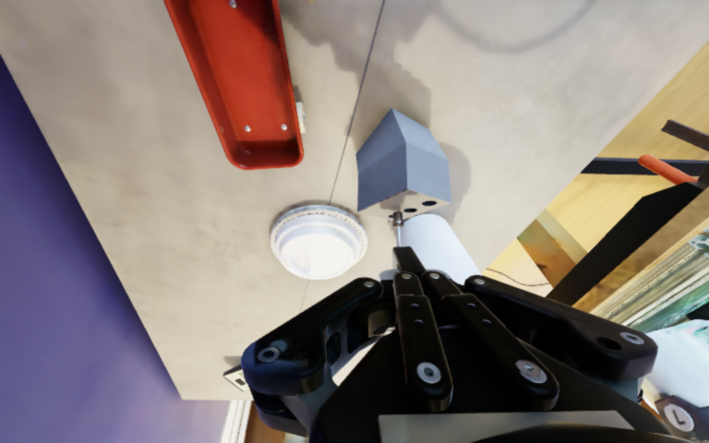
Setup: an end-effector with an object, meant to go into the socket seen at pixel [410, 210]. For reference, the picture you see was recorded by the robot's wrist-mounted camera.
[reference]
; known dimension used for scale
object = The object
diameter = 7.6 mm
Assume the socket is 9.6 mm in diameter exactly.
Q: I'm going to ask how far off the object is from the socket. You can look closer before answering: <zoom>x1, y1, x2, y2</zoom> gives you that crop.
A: <zoom>360, 170, 460, 270</zoom>
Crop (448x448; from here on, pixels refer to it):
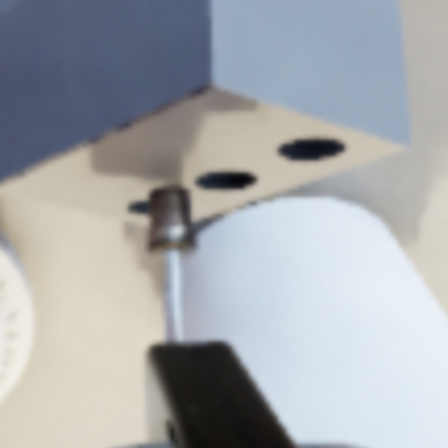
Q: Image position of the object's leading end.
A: [169, 194]
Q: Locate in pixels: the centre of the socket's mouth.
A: [226, 180]
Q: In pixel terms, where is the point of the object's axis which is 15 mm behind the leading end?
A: [174, 287]
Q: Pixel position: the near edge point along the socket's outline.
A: [226, 170]
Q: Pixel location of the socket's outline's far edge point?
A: [225, 190]
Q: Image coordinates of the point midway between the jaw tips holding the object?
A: [183, 408]
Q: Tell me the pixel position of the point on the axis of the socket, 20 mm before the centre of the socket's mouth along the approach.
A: [230, 305]
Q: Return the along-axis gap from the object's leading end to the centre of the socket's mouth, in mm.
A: 3.1
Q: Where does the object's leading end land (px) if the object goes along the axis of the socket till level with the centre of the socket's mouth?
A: [168, 175]
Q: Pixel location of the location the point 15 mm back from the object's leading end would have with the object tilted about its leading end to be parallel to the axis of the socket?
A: [171, 288]
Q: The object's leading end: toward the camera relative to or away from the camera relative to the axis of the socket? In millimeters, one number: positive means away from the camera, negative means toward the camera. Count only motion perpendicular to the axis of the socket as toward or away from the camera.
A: -3.7
